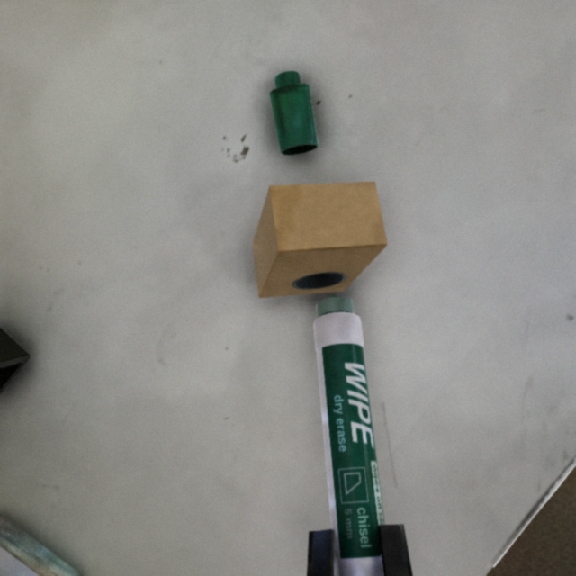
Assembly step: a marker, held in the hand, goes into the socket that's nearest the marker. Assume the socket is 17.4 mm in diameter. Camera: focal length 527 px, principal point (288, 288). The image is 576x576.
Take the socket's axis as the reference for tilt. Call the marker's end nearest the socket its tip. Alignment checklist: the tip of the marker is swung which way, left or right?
right

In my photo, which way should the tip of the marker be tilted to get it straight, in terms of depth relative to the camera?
Toward the camera

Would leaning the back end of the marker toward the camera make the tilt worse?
Yes

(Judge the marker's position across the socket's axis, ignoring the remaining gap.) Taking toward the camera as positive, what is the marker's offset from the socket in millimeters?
-3.7 mm

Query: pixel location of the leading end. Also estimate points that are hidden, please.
(333, 294)

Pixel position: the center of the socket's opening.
(319, 281)

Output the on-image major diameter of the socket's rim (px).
48

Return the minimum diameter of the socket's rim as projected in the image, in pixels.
13

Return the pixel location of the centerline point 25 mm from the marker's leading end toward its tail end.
(340, 360)

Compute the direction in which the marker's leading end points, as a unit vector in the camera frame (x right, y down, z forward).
[-0.06, -0.91, 0.42]

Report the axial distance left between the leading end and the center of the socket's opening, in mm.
4.7

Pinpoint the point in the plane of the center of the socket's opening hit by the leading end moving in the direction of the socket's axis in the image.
(331, 282)

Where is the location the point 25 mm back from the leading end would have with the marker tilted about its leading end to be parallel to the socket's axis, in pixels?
(344, 362)

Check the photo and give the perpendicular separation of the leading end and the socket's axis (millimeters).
5.6
